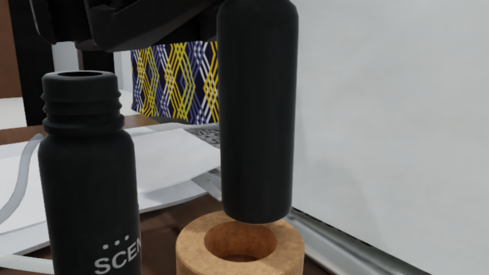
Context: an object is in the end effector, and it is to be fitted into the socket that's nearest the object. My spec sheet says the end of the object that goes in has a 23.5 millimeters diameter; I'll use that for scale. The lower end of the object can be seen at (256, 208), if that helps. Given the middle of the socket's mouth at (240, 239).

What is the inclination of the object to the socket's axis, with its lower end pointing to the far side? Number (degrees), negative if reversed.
1

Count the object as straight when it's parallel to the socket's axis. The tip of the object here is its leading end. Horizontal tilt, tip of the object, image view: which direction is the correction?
Left

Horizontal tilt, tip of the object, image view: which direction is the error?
Right

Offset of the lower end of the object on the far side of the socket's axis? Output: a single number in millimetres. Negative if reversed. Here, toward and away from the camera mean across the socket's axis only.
2.5
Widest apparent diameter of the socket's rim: 74 px
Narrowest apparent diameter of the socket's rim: 42 px
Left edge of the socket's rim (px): (204, 237)
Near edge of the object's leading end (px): (256, 227)
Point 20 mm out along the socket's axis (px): (242, 185)
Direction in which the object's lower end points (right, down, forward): [0.00, 0.95, 0.31]
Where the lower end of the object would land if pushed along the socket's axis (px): (255, 236)
